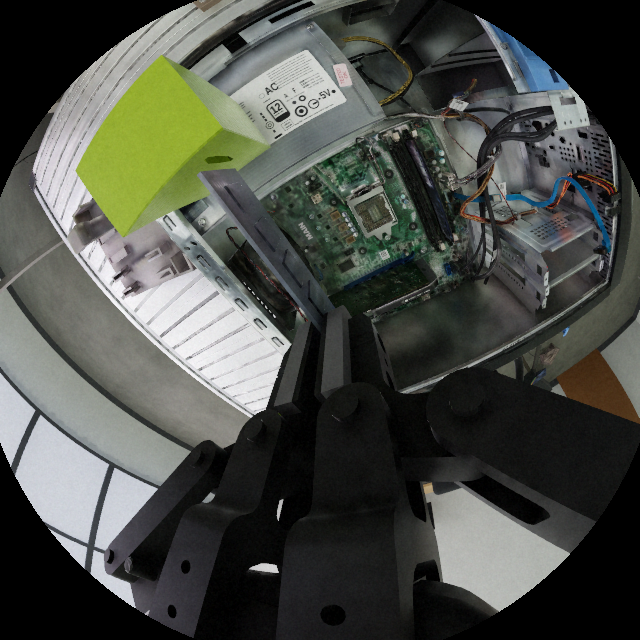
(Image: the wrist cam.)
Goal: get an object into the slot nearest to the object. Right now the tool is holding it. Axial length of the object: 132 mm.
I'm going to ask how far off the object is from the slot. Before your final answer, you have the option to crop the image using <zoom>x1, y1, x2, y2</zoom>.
<zoom>10, 0, 360, 350</zoom>
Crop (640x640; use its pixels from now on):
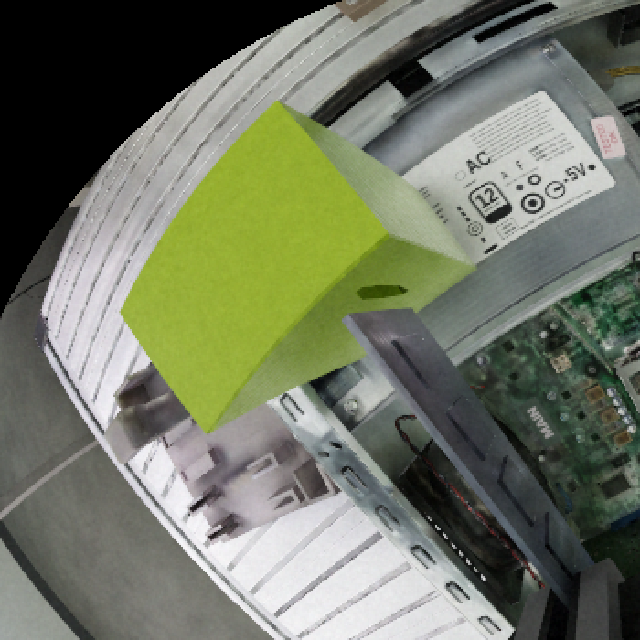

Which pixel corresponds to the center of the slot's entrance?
(385, 291)

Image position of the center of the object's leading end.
(382, 312)

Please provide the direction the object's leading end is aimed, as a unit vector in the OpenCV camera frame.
[-0.51, -0.67, -0.54]

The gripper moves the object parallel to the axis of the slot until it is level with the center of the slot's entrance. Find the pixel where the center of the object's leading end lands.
(353, 275)

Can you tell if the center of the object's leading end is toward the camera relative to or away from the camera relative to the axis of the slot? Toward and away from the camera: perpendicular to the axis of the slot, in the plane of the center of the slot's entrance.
Toward

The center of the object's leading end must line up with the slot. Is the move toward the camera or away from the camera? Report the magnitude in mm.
Away, 24.3 mm

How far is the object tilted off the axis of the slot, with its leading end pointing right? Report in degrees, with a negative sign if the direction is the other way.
+1
